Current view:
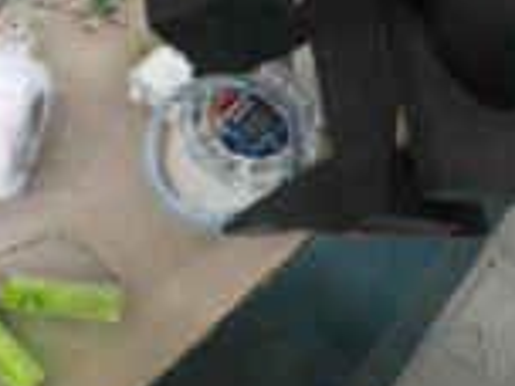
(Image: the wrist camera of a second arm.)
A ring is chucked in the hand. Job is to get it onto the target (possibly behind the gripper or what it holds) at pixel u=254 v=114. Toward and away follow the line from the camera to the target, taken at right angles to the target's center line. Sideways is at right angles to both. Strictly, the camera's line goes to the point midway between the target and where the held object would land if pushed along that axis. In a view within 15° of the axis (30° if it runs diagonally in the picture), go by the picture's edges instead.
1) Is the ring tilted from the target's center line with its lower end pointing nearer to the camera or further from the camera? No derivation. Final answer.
Further
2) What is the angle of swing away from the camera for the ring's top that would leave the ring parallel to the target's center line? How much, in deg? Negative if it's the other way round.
7.3
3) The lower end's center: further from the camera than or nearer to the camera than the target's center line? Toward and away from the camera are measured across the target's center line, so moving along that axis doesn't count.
Nearer
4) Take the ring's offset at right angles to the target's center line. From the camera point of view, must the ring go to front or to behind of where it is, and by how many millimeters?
To behind, 25.8 mm
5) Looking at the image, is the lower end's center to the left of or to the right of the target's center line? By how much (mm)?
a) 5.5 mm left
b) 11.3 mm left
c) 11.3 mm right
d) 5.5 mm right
a
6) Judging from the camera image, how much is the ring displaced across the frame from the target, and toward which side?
5.5 mm toward the left
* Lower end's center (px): (220, 156)
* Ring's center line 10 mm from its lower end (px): (222, 147)
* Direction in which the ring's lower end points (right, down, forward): [0.08, 0.19, 0.98]
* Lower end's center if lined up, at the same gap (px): (258, 106)
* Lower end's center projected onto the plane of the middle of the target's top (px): (217, 163)
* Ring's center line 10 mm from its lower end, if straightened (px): (225, 144)
